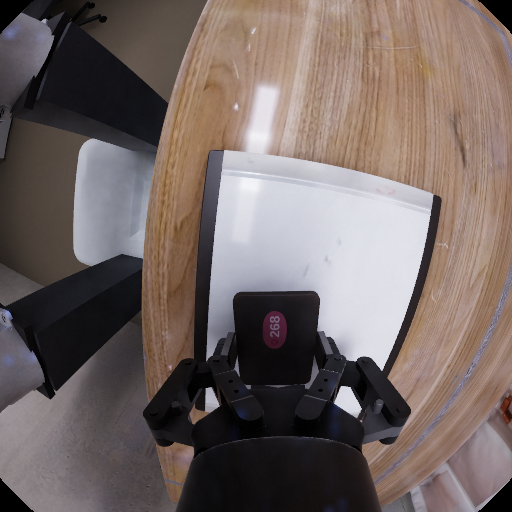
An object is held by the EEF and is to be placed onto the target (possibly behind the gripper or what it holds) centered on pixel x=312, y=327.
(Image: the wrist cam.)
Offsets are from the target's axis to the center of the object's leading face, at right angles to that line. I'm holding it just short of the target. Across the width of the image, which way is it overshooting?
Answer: To the left.

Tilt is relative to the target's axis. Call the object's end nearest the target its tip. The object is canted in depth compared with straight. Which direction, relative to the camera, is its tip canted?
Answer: Toward the camera

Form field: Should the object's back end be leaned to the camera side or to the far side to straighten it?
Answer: The back end should be leaned 3.5° to the camera side.

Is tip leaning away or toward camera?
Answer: toward

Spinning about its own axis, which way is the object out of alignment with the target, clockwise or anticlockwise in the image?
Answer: It's out anticlockwise.

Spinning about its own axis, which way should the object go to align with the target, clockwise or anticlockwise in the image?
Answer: It should go clockwise.

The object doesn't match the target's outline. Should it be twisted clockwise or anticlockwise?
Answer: clockwise
